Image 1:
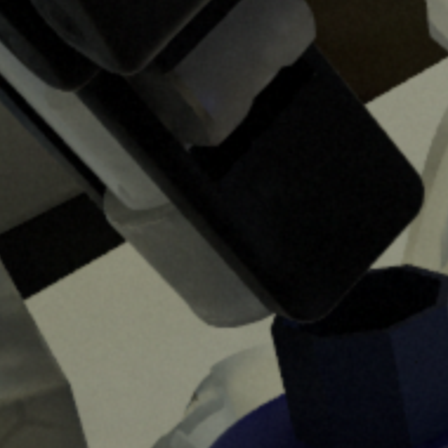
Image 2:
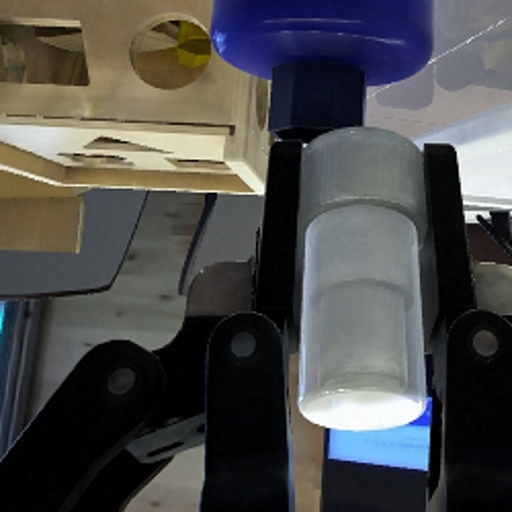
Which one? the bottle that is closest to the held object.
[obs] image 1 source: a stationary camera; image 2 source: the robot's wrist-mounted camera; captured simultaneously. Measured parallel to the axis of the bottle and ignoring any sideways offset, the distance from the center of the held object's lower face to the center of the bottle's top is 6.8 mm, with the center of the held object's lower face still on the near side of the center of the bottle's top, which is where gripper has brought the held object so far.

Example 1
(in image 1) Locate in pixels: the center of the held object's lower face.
[287, 238]

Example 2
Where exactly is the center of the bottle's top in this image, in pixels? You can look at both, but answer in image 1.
[362, 301]

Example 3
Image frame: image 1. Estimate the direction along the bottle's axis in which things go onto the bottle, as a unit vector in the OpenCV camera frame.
[0.17, 0.91, 0.39]

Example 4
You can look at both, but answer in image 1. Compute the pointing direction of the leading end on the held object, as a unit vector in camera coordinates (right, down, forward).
[0.55, 0.64, 0.54]

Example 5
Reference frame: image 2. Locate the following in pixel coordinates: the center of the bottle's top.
[317, 136]

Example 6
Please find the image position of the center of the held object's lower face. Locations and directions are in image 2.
[361, 167]

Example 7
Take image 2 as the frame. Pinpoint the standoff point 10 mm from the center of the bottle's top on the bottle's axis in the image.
[314, 181]

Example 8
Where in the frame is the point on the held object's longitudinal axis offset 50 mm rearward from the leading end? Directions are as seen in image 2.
[362, 405]

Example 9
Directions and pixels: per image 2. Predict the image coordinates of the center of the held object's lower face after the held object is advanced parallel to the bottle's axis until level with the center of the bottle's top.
[362, 136]

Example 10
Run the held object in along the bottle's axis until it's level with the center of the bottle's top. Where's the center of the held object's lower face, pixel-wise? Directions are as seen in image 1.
[299, 291]

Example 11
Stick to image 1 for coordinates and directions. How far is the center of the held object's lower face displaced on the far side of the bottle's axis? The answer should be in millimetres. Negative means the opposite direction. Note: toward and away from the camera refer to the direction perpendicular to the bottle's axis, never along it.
+8

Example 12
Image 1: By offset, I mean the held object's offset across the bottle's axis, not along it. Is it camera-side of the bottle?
No.

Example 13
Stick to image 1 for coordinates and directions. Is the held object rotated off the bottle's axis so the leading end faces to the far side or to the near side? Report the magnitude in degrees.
Far side, 12°

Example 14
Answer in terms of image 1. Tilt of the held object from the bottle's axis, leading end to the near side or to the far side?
Far side

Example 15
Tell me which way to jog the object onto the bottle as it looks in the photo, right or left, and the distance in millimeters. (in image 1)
Right, 7 millimeters

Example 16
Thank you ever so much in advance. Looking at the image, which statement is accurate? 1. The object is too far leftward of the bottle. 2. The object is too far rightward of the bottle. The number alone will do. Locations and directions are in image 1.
1

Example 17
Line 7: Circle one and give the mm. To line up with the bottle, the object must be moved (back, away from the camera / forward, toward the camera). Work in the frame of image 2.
Back, away from the camera, 3 mm

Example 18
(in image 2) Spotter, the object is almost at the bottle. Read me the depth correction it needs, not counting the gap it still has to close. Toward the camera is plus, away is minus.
-3 mm
